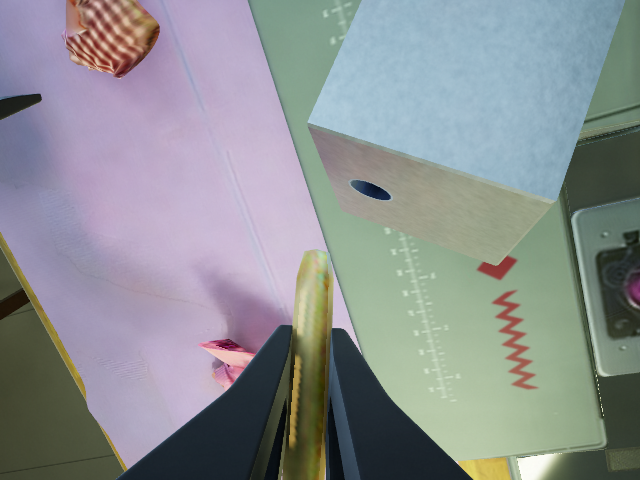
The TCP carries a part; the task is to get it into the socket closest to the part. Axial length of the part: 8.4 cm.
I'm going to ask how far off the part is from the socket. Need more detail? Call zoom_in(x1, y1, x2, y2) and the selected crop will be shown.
zoom_in(140, 130, 440, 430)
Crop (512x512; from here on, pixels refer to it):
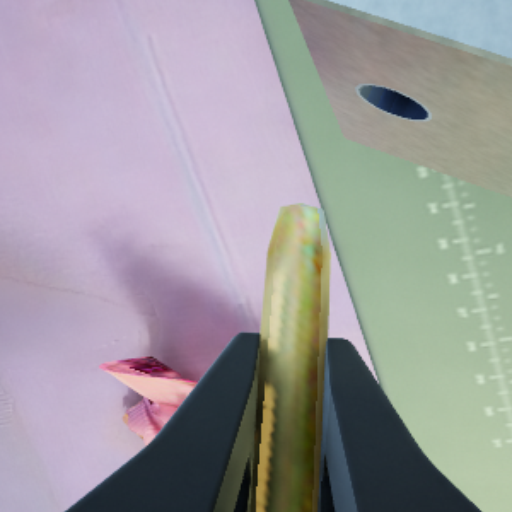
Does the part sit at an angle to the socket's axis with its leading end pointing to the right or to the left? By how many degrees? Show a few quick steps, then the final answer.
Leading end at (302, 202)
30 mm back along its center line: (288, 430)
If it were straight, that would be at (213, 413)
The difference has a component of 76.1 px to the right
At about 7.7 px/mm, that's 76.1 / 7.7 = 9.9 mm
Its back end leans asin(9.9 / 30) = 19° that way, so its leading end points to the left
Final answer: 19 degrees left
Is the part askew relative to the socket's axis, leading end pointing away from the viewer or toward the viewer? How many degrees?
0 degrees
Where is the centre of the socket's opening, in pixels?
(393, 103)
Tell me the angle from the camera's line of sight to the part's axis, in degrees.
82
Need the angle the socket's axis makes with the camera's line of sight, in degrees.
73
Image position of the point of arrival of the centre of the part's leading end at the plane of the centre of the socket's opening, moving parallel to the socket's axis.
(351, 85)
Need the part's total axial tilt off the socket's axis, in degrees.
19
